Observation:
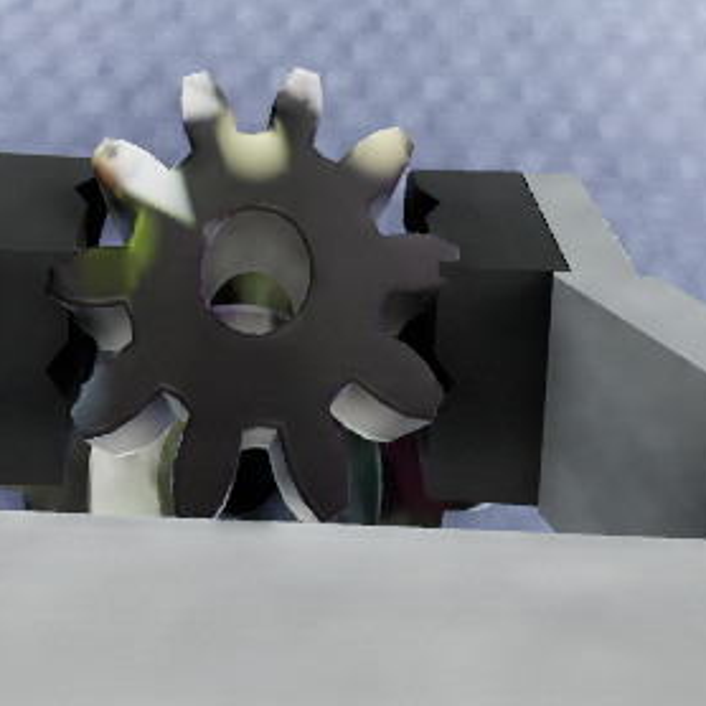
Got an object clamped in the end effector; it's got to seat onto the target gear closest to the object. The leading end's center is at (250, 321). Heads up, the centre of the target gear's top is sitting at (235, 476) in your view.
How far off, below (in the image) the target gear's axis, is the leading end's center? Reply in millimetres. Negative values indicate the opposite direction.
-12.2

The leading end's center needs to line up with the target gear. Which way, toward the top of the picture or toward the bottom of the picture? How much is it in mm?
12.2 mm down

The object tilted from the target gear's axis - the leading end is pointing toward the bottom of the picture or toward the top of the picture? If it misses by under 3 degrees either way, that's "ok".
down

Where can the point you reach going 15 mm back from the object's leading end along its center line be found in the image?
(253, 292)

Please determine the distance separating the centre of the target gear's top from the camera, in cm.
11.4 cm

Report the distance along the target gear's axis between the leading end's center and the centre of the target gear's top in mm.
Unclear when looking along the axis: roughly 6 to 19 mm. A side view would settle it.

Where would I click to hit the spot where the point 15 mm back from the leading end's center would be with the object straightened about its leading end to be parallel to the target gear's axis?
(252, 318)

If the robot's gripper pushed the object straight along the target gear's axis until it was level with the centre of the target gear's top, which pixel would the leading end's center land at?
(249, 322)

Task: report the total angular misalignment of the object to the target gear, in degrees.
6.8
